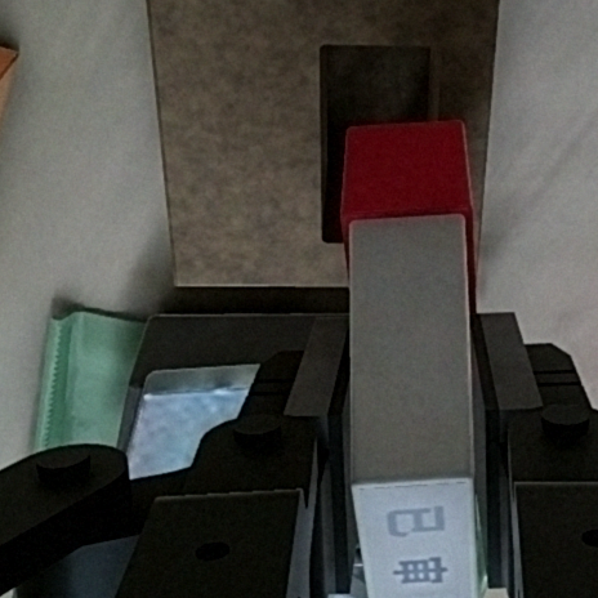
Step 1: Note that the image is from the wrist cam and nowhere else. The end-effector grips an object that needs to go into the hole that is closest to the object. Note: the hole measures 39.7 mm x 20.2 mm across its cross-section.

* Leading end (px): [412, 218]
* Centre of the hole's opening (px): [378, 150]
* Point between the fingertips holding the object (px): [417, 397]
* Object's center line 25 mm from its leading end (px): [415, 325]
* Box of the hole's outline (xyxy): [319, 44, 441, 244]
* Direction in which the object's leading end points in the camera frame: [-0.04, -0.58, 0.81]
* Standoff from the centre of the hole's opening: 16.0 mm
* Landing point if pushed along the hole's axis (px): [409, 168]
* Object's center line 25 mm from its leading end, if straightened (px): [417, 315]
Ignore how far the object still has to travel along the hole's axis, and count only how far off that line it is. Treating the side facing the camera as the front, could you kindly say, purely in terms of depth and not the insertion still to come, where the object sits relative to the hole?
Behind it
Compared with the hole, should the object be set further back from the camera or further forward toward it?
Further forward
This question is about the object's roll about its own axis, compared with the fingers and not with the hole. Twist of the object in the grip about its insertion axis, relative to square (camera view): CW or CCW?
CCW
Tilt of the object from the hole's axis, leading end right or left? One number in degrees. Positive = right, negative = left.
+1
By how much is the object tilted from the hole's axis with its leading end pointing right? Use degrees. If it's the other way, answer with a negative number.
+1
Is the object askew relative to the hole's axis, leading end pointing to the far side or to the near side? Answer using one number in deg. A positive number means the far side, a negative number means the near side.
-5
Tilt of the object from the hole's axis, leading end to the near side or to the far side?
Near side
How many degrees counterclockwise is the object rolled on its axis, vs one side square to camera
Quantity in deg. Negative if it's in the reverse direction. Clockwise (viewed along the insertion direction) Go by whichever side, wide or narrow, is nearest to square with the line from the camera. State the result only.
+3
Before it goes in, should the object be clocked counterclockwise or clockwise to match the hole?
clockwise
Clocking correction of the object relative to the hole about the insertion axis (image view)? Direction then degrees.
CW 6 deg
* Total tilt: 5°
